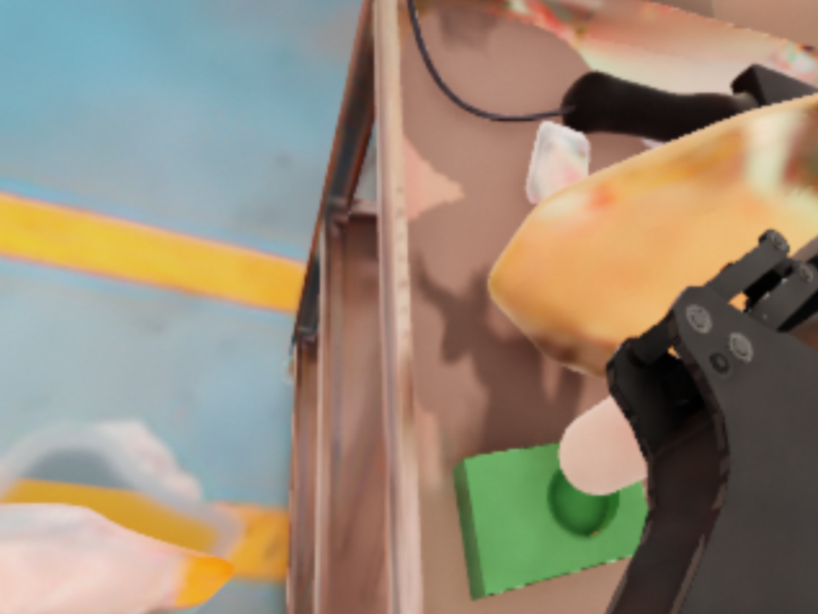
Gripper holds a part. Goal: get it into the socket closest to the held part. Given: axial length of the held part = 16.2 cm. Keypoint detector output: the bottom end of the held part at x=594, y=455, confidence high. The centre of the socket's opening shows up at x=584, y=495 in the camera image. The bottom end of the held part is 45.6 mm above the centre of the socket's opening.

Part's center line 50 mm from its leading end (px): x=658, y=419
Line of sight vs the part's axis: 32 degrees
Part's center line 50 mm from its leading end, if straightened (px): x=650, y=422
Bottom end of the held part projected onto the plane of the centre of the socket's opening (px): x=554, y=479

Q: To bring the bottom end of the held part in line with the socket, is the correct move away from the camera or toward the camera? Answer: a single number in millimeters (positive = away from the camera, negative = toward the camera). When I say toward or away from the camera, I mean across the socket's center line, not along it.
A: 10.2

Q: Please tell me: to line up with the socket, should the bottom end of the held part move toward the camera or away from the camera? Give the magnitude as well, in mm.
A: Away, 10.2 mm

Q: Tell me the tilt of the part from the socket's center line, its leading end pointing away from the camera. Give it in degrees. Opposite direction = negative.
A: -5
